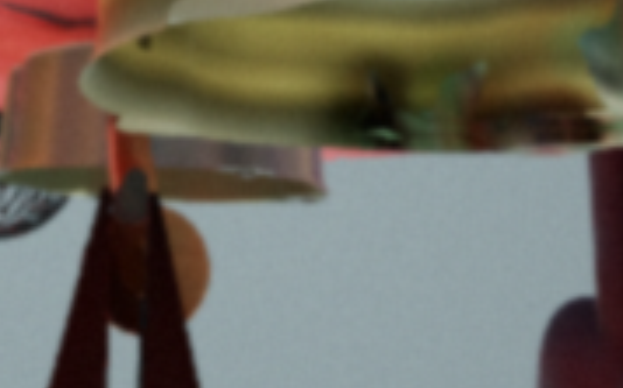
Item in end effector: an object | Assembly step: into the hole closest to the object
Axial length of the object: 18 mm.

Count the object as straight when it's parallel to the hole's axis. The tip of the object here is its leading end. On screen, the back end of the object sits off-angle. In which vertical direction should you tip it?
Down

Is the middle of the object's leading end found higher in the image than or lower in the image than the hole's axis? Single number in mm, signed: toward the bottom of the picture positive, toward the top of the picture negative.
-9.2

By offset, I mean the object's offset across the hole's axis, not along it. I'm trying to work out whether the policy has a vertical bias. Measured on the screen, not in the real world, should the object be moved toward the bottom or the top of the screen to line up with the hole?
Bottom
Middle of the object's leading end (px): (130, 205)
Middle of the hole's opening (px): (146, 268)

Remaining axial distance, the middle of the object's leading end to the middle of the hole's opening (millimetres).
Hard to tell when looking along the axis: probably 0 to 8 mm. A side view would settle it.
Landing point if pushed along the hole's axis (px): (130, 206)
